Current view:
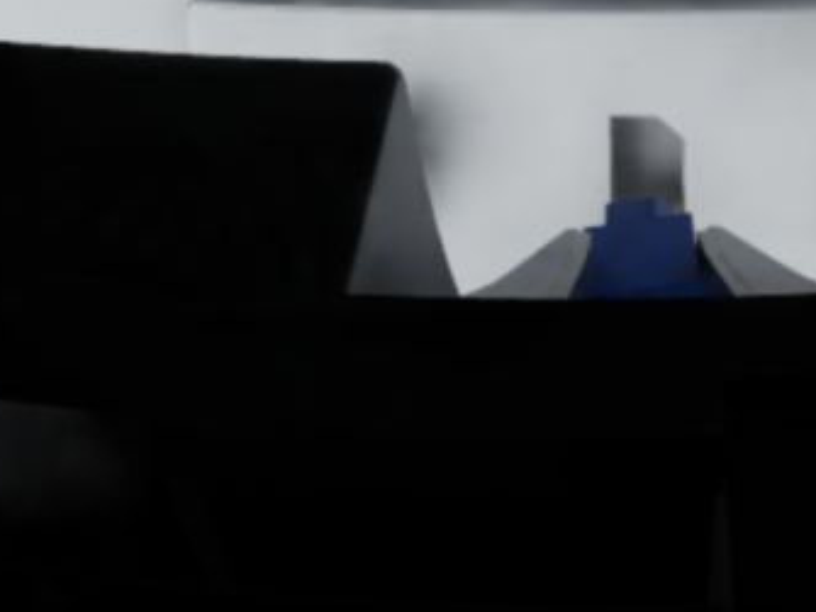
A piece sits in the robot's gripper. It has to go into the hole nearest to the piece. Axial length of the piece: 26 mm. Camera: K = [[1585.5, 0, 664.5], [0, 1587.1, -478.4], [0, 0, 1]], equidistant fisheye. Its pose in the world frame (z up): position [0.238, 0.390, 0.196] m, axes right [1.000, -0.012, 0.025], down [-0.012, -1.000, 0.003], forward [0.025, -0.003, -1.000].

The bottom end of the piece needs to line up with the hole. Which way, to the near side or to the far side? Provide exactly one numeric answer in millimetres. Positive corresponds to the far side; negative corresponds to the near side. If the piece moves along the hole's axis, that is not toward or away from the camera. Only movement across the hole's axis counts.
2
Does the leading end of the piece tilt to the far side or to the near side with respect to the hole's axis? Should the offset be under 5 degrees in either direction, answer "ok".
ok
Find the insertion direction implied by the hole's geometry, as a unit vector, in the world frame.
[0.00, 0.00, -1.00]
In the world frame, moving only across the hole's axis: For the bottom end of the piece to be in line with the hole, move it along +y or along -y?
-y
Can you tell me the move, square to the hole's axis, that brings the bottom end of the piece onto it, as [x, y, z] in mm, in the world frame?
[0.2, -2.4, 0.0]
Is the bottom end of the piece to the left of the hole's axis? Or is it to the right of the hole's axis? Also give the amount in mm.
0 mm
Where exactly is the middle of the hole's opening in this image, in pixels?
(648,178)
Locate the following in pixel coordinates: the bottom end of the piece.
(650,260)
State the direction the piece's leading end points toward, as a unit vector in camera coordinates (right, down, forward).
[-0.03, -0.01, 1.00]
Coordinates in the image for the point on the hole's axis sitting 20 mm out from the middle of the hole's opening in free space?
(650,242)
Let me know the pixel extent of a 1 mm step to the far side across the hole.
6.6
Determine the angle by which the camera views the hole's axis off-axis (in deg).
24
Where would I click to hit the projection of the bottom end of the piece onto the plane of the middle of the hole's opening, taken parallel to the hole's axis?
(646,162)
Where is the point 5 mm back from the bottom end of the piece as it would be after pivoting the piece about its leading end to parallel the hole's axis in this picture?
(650,279)
